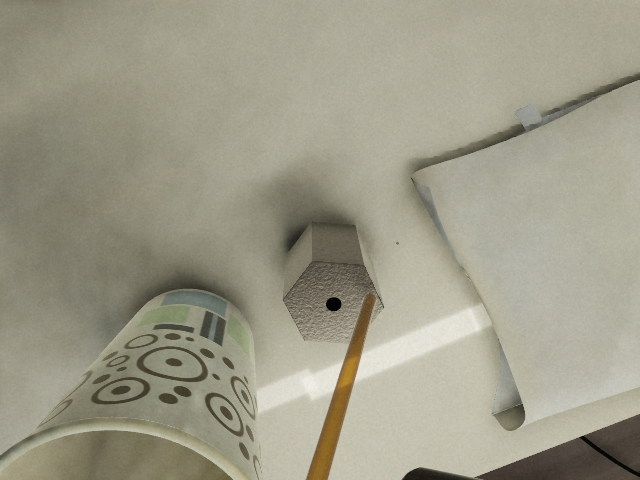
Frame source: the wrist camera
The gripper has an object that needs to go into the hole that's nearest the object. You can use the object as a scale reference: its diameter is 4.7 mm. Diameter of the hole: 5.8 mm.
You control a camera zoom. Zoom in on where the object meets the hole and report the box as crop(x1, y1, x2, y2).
crop(310, 220, 460, 370)
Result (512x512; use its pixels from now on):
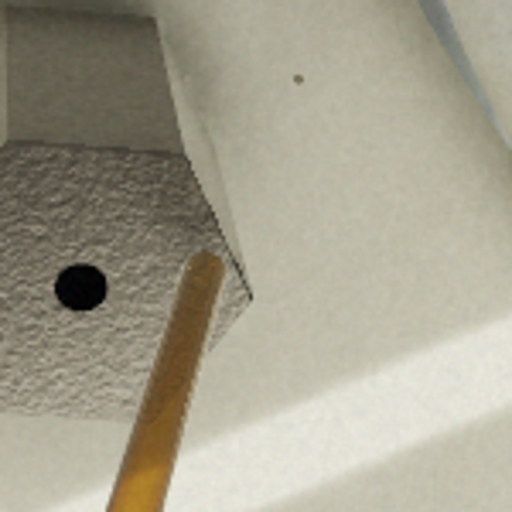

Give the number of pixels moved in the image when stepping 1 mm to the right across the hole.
9.2

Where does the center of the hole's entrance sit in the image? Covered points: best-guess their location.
(81, 287)

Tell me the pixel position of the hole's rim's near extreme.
(77, 263)

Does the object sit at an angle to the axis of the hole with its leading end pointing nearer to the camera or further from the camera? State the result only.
Further

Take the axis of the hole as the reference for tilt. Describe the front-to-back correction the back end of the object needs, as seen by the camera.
Leaning away from the camera

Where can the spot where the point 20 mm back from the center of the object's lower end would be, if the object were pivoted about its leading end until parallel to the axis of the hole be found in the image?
(225, 357)

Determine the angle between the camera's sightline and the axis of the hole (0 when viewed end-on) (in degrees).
26°

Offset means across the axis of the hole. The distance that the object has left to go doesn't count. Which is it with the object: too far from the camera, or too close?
Too close to the camera, 2.0 mm.

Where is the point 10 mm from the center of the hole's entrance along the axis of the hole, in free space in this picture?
(84, 330)

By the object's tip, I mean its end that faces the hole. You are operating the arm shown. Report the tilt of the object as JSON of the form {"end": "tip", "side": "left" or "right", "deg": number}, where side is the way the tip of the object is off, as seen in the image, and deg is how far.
{"end": "tip", "side": "right", "deg": 12}

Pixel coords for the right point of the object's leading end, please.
(228, 267)

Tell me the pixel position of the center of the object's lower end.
(205, 268)

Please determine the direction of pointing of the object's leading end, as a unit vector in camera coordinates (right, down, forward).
[0.20, -0.33, 0.92]

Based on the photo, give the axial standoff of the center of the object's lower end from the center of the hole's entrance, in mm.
3.9 mm

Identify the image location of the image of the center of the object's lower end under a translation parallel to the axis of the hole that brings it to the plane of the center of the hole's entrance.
(202, 253)
